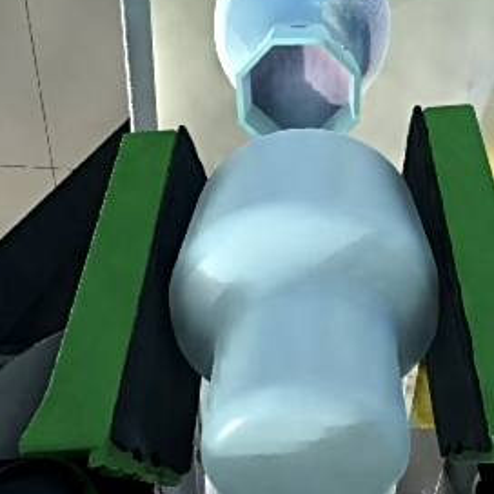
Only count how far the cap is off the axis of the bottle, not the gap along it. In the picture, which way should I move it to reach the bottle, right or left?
left

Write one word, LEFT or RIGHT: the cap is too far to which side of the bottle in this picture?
RIGHT

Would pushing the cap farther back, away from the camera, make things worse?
Yes
